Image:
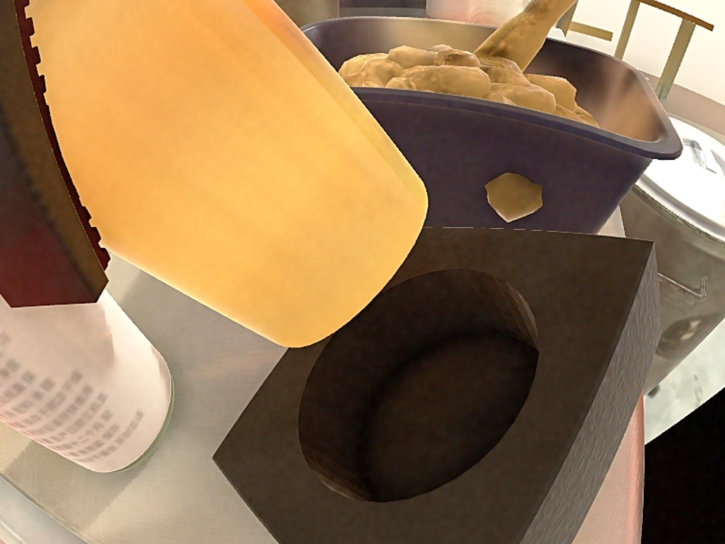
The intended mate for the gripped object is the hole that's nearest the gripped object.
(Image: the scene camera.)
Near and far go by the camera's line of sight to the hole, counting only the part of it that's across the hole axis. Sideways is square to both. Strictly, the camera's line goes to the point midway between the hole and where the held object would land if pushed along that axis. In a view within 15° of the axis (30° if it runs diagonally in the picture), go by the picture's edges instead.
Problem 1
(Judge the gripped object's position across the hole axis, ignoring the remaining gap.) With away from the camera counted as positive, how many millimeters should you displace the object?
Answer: -19.1 mm
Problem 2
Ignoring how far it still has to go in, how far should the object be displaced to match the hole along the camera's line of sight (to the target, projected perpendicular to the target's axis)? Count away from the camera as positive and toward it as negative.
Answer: -19.1 mm
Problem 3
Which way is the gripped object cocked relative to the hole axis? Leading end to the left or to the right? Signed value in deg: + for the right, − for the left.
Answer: 9
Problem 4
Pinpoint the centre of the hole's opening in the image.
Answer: [402, 368]
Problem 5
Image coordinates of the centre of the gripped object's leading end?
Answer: [345, 258]
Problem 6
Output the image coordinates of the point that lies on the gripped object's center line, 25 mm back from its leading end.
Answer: [256, 183]
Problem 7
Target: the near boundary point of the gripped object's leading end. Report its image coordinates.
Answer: [381, 296]
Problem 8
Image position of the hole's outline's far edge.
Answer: [357, 310]
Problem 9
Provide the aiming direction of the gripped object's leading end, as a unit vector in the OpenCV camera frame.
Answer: [0.62, 0.48, 0.63]
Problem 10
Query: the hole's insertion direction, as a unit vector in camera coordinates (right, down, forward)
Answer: [0.48, 0.56, 0.68]
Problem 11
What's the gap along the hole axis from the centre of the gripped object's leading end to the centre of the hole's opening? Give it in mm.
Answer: 17.4 mm
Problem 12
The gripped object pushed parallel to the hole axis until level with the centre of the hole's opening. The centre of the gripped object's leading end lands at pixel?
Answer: [387, 310]
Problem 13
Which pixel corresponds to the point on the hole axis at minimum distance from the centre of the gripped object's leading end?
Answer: [353, 313]
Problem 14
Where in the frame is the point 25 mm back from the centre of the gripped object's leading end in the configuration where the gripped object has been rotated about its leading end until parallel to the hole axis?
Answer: [271, 170]
